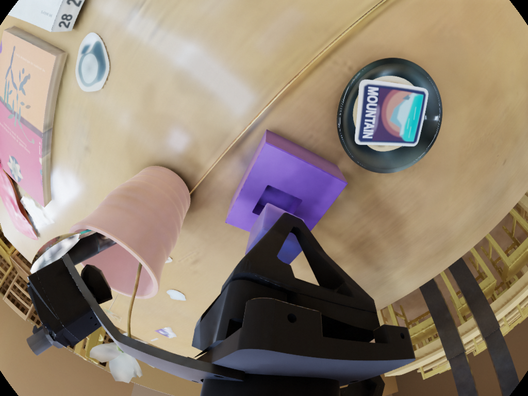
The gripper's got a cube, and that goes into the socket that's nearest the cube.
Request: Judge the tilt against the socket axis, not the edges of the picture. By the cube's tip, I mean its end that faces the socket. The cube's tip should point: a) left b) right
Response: a

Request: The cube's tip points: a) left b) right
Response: b

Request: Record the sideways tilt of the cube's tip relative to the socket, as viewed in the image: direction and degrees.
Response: Right, 4°
